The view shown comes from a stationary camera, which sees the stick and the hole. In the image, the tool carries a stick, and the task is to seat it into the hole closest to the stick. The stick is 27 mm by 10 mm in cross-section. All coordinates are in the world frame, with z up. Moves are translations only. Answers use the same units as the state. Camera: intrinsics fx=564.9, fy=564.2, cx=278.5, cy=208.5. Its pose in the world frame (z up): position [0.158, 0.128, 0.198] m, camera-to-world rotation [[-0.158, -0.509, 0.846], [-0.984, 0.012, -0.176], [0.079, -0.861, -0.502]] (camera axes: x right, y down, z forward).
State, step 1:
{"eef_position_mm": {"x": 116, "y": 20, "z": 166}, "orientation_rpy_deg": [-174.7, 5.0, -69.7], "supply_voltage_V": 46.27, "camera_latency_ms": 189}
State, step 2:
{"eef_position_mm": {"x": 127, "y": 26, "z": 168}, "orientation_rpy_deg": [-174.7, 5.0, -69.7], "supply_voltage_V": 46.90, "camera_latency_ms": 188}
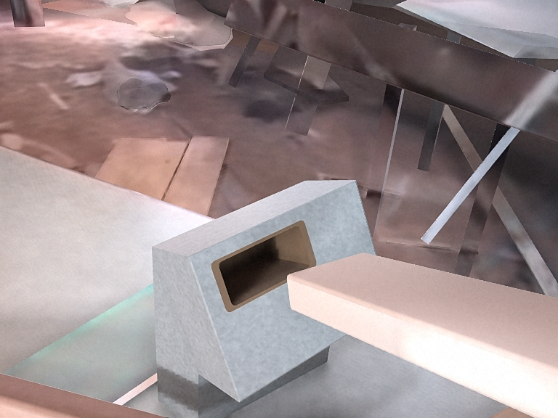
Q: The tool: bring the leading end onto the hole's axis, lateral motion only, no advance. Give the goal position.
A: {"x": 127, "y": 26, "z": 168}
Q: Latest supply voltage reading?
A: 46.90 V
